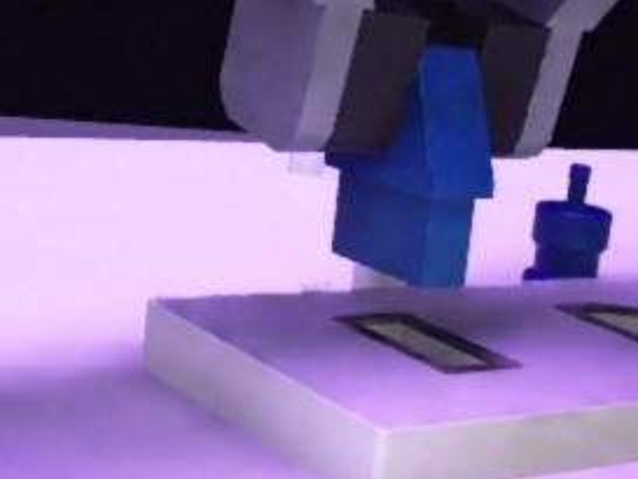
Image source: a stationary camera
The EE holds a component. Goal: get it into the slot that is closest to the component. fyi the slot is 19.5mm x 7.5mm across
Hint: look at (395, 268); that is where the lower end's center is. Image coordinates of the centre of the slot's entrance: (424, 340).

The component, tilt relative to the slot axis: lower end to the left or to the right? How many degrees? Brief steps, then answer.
Lower end at (395, 268)
20 mm back along its center line: (415, 102)
If it were straight, that would be at (416, 102)
The difference has a component of 1.9 px to the left
At about 8.57 px/mm, that's 1.9 / 8.57 = 0.2 mm
Its tail end leans asin(0.2 / 20) = 1° that way, so its lower end points to the right
Answer: Right, 1 degree
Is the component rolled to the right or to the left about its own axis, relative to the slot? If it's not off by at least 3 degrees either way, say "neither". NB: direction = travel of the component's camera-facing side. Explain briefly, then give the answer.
Across its lower end, its midline runs from (374, 269) to (417, 268)
Matched to the slot, that would run from (374, 269) to (417, 268)
So it's rolled about 0°
Answer: neither
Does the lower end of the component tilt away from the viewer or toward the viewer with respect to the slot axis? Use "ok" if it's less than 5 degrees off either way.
ok
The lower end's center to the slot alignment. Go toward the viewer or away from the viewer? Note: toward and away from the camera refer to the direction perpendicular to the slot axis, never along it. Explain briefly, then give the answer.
Lower end at (395, 268), slot at (424, 340)
Gap along the axis ≈ 7.8 mm
Pushed straight in, it lands at (388, 331)
Its miss has a component of 4.9 px away from the viewer
Scale that way ≈ 2.11 px/mm
Offset = 4.9 / 2.11 = 2.3 mm
Answer: Toward
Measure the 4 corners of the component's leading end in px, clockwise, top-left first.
(330, 252), (372, 251), (465, 286), (421, 288)
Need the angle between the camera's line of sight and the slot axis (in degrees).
75 degrees
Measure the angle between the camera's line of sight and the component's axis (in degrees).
78 degrees
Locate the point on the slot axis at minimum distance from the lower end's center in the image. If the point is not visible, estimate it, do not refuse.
(432, 277)
